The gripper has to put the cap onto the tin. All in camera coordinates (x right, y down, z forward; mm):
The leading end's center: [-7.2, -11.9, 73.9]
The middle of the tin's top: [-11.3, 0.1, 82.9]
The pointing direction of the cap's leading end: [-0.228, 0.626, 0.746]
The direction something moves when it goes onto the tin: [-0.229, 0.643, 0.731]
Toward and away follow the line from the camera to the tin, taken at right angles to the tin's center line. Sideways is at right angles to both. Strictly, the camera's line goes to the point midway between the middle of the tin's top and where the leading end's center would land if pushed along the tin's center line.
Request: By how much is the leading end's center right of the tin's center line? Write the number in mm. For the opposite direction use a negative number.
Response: 0.4
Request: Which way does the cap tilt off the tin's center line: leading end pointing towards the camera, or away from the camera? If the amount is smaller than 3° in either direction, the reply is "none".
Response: none
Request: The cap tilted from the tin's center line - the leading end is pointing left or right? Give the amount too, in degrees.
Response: 0°
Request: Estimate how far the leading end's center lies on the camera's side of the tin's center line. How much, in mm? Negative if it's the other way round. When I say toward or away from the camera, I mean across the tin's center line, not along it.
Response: -3.1
